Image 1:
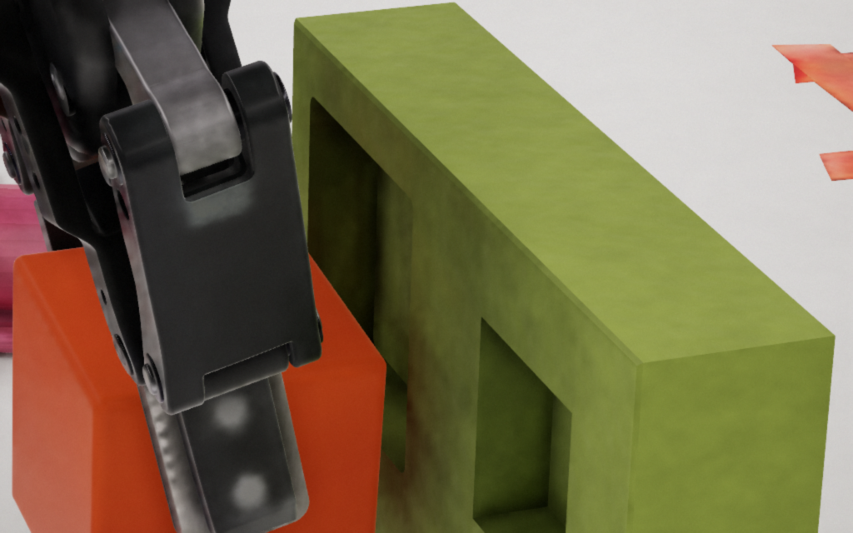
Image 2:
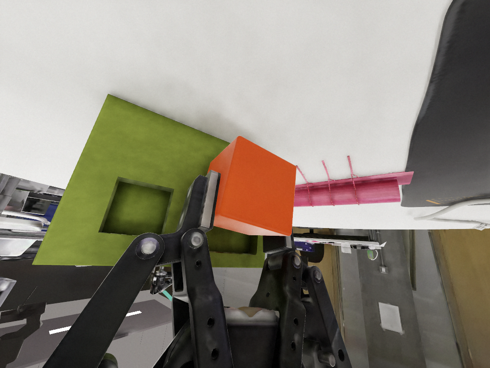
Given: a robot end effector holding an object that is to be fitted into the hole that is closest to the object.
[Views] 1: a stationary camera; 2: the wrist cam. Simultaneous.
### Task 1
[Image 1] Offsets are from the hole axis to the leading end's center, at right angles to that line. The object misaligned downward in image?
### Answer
Yes

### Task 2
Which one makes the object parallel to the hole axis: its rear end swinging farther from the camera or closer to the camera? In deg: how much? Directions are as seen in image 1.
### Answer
0°

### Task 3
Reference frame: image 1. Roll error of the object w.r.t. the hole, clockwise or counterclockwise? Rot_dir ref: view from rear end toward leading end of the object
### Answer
clockwise

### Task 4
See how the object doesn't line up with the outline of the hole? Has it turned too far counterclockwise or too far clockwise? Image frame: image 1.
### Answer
clockwise

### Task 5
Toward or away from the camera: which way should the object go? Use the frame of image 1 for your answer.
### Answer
Away from the camera
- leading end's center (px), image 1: (330, 410)
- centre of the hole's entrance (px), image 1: (356, 281)
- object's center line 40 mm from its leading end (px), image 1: (106, 445)
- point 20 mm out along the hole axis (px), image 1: (247, 295)
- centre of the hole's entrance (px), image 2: (235, 222)
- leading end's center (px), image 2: (229, 198)
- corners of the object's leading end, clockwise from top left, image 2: (210, 161), (258, 182), (249, 235), (192, 220)
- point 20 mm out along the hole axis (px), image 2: (247, 221)
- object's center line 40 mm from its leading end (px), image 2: (257, 188)
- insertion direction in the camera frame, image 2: [-0.53, 0.23, 0.82]
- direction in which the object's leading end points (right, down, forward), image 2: [-0.52, 0.24, 0.82]
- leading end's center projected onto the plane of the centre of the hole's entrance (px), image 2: (225, 200)
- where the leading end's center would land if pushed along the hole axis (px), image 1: (378, 403)

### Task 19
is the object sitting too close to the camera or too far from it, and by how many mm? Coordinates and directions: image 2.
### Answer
too close to the camera, 6 mm

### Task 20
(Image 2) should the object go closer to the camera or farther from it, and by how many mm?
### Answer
farther from the camera, 6 mm
